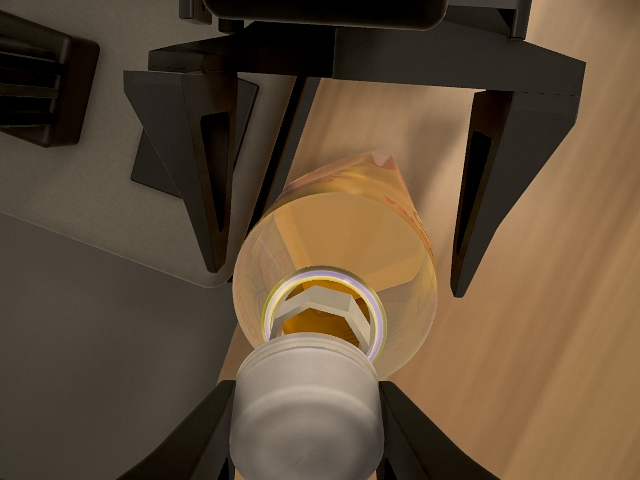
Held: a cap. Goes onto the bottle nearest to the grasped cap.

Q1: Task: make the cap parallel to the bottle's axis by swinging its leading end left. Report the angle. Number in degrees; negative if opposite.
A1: -11

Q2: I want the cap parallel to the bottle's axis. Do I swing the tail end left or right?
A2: Left

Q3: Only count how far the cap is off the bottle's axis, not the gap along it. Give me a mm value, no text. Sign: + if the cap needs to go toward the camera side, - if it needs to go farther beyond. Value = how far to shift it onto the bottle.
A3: 3

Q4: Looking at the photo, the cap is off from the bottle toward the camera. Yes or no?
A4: No

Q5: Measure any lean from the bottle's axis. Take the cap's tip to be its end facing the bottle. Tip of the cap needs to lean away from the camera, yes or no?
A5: Yes

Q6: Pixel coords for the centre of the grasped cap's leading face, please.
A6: x=306, y=391

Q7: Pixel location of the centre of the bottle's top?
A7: x=316, y=351

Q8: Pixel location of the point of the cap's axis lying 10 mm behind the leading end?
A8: x=307, y=427

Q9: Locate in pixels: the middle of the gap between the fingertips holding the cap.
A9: x=306, y=404

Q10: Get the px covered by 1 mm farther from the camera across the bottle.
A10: 4.1

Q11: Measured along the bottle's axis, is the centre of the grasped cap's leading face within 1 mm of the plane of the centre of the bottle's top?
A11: No

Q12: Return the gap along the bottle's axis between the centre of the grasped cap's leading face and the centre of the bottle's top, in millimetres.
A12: 13

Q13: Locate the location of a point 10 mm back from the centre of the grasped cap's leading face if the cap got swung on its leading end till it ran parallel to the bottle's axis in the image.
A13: x=299, y=416

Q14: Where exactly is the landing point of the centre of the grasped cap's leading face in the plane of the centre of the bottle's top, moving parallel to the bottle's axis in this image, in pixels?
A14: x=314, y=363

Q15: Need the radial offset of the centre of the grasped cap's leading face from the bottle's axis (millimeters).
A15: 3

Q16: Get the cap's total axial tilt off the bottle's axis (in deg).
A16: 16
